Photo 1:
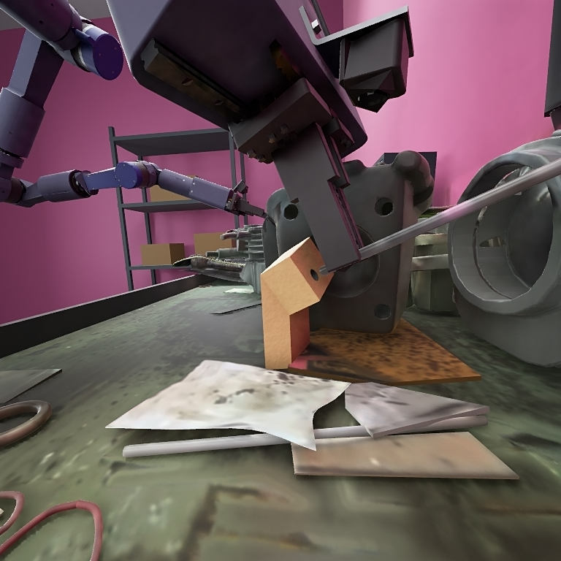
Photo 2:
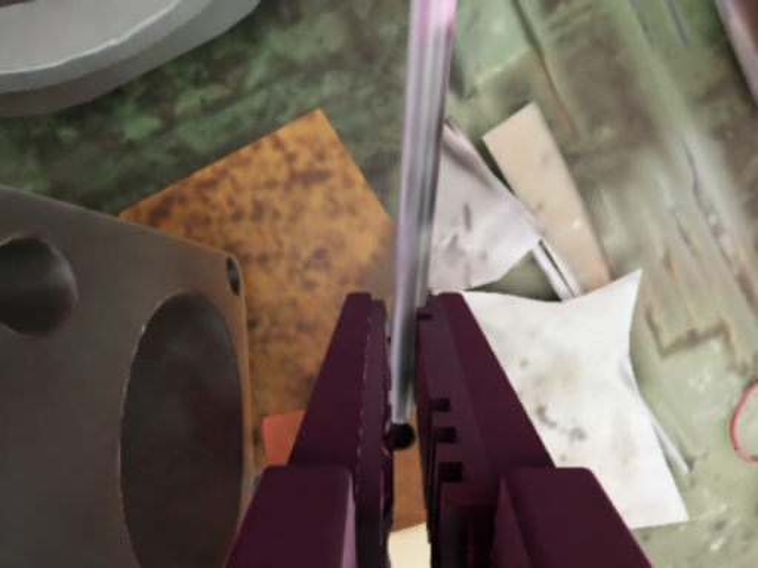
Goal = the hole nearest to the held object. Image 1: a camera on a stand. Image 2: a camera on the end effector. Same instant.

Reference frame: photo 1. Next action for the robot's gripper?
Swing the held object's tail end 4.2° up in the image, pivoting on its leading end. Then slide it straight in.

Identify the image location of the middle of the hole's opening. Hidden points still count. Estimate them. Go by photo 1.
x=314, y=274

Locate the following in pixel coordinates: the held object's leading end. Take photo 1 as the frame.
x=321, y=271

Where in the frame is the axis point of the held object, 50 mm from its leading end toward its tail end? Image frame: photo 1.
x=423, y=226

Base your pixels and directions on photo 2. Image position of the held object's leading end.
x=399, y=414

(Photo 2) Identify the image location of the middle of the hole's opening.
x=396, y=434

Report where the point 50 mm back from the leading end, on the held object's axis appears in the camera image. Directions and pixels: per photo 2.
x=425, y=98

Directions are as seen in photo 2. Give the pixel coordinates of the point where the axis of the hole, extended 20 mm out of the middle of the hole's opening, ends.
x=403, y=345

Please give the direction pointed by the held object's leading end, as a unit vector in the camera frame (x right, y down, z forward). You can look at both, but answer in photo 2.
[-0.04, 0.90, 0.43]

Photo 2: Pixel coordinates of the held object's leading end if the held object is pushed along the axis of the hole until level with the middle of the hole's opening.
x=398, y=432

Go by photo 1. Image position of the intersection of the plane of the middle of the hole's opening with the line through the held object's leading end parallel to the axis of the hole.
x=314, y=275

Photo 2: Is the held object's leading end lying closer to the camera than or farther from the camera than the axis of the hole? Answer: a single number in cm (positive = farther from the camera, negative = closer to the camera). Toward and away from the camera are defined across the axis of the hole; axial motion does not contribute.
0.0

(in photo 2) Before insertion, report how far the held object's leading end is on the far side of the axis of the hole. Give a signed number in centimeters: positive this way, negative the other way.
0.0
